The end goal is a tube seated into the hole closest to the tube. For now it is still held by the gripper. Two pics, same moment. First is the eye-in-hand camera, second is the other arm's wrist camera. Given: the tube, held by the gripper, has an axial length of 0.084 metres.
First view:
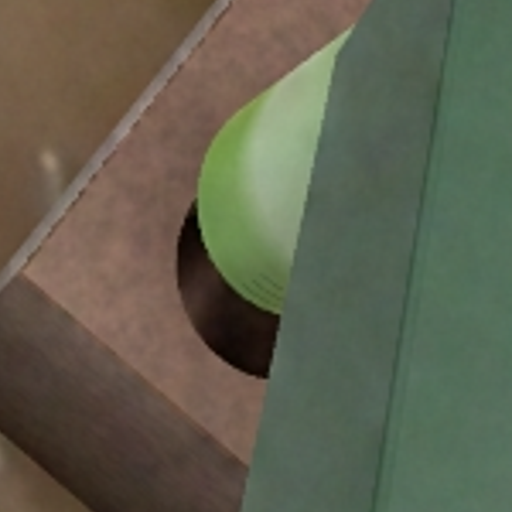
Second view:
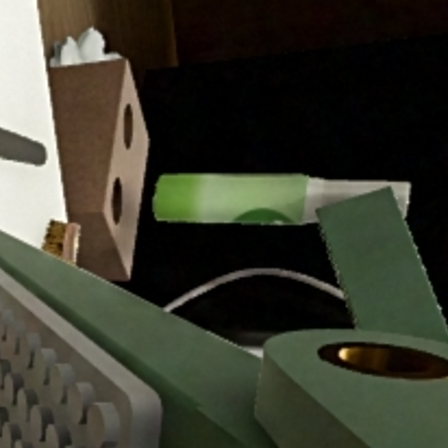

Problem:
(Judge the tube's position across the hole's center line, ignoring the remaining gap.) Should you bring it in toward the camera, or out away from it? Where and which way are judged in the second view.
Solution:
Out away from it
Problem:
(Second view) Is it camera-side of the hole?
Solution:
Yes.
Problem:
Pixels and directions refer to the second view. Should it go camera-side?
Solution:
No.
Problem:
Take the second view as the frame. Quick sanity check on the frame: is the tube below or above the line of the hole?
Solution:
Above
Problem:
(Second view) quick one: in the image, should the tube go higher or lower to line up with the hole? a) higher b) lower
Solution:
b
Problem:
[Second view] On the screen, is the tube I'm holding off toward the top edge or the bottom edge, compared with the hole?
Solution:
top
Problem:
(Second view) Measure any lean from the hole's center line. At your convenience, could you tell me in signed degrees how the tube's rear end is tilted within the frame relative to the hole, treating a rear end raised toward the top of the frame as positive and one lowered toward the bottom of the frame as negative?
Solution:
-4°
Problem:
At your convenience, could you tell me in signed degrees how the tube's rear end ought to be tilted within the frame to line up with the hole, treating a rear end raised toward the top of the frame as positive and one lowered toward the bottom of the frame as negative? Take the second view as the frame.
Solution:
+4°
